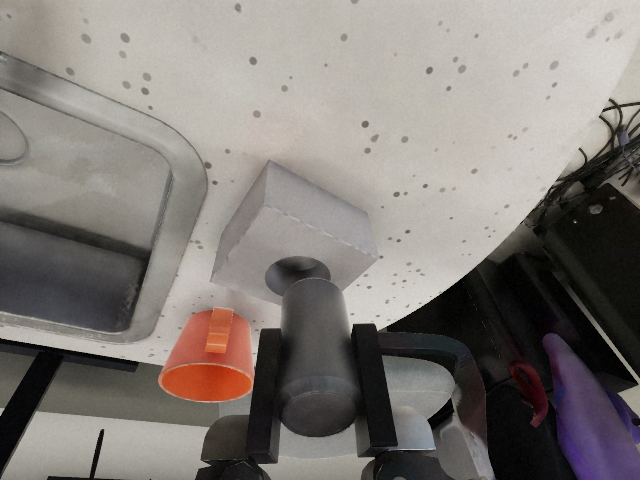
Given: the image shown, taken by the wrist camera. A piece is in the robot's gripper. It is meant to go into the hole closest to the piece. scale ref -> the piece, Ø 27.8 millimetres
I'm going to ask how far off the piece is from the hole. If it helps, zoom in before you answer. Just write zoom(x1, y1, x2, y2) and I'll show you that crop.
zoom(160, 180, 460, 480)
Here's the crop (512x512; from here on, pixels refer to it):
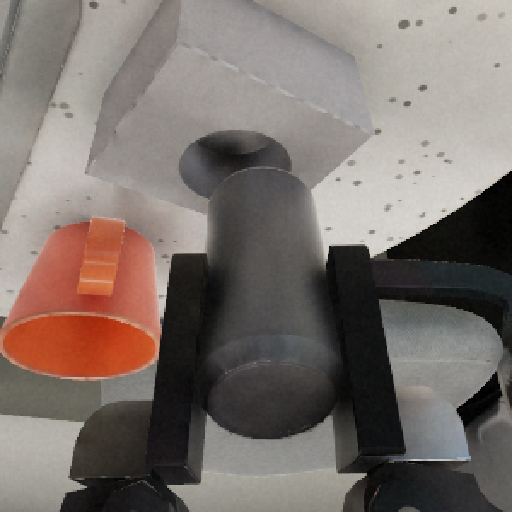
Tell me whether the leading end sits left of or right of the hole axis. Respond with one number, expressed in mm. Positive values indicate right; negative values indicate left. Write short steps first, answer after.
Leading end at x=261, y=202, hole at x=235, y=168
Gap along the axis ≈ 10.2 mm
Pushed straight in, it lands at x=259, y=172
Its miss has a component of 24.0 px right
Scale that way ≈ 3.67 px/mm
Offset = 24.0 / 3.67 = 6.5 mm
Answer: +6.5
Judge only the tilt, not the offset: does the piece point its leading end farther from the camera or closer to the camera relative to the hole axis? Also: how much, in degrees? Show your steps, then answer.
If it were straight, the piece would be seen about 54° from end-on
It's seen about 39° from end-on
Its rear end leans 54 - 39 = 15° closer to the camera, so its leading end points farther from the camera
Answer: farther, 15 degrees
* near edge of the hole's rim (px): x=233, y=129
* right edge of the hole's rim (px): x=291, y=166
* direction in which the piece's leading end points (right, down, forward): [-0.05, -0.48, 0.88]
